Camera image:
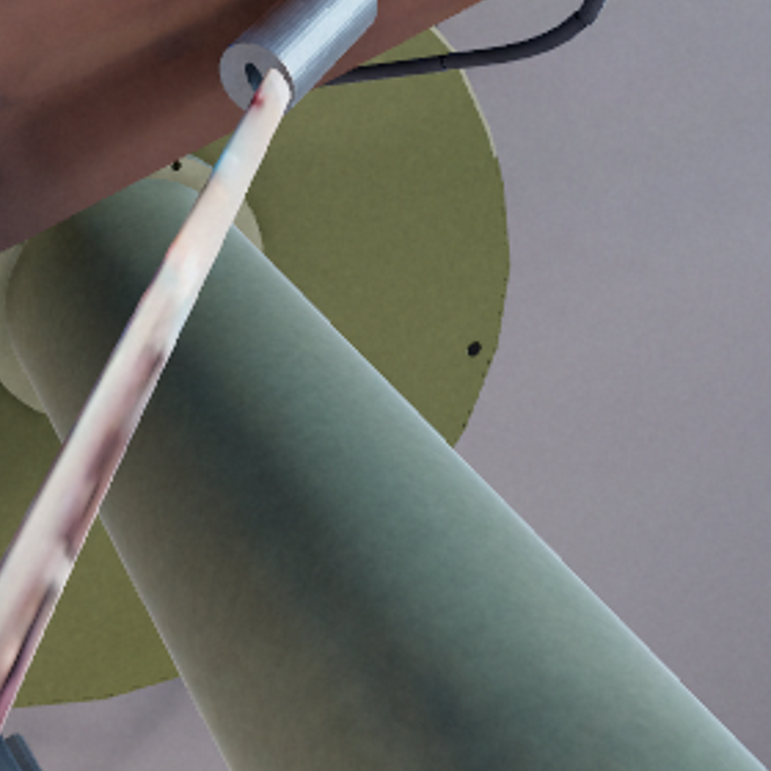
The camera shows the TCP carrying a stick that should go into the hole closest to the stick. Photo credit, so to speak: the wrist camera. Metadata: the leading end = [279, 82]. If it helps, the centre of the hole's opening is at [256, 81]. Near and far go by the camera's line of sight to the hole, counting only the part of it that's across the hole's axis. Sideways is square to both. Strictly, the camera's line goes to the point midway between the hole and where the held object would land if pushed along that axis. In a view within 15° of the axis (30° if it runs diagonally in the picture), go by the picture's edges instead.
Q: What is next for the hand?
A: Tilt the stick's rear end 9° left and 16° to the far side, pivoting on its leading end. Shift the stick 4.1 mm left and 7.7 mm to the far side. Then guide it straight in.
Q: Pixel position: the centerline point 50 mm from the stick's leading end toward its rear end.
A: [226, 193]
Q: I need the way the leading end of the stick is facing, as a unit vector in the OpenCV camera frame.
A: [0.23, -0.48, 0.85]
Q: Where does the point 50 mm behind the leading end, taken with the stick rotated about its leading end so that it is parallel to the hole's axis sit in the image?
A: [161, 203]
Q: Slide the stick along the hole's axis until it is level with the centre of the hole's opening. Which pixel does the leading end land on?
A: [285, 76]
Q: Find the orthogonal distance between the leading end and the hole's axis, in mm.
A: 8.7 mm
